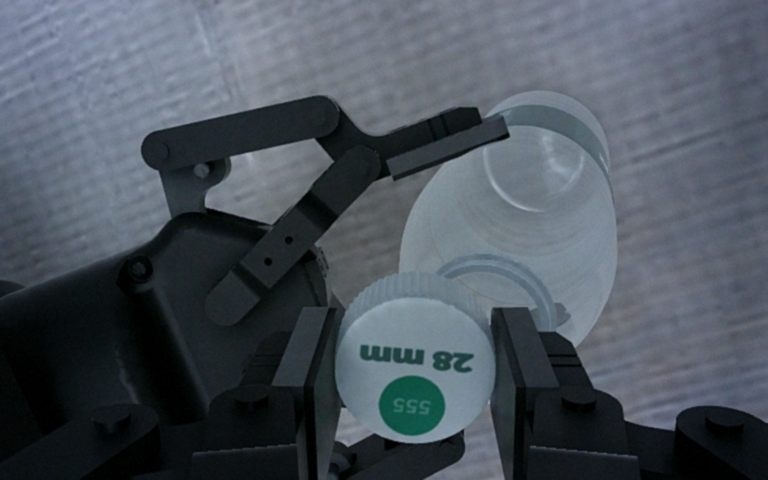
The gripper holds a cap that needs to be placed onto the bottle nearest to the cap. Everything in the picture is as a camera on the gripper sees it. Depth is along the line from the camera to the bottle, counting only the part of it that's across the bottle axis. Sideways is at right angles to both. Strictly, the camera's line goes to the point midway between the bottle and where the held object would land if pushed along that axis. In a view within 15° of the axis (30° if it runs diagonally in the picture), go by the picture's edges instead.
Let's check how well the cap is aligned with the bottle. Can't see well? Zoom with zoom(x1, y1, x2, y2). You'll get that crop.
zoom(310, 120, 670, 480)
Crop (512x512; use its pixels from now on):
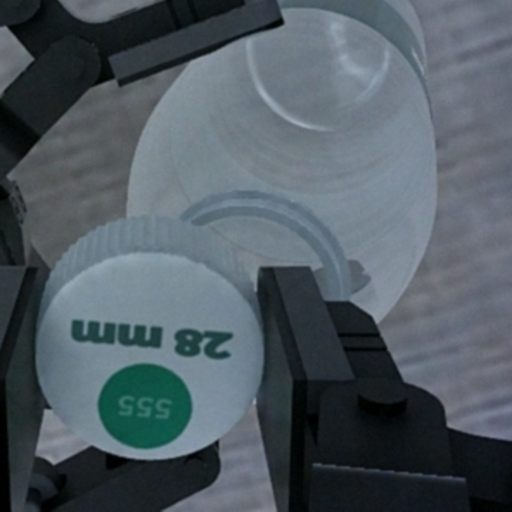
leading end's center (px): (149, 318)
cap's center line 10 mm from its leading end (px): (149, 347)
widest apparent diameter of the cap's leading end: 220 px
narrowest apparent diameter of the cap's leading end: 203 px
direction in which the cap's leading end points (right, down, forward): [0.03, -0.26, 0.96]
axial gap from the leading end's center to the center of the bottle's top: 11 mm
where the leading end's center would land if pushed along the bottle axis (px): (165, 289)
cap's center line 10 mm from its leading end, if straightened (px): (134, 347)

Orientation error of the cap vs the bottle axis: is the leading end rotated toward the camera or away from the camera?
away

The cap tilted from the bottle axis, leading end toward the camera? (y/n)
no

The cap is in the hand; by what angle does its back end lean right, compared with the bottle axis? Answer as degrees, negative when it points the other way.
+11

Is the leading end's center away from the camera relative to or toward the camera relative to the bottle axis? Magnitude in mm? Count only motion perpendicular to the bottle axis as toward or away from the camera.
1 mm toward

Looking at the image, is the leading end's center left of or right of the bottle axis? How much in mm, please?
12 mm left

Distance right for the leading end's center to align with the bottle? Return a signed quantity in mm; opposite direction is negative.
+12
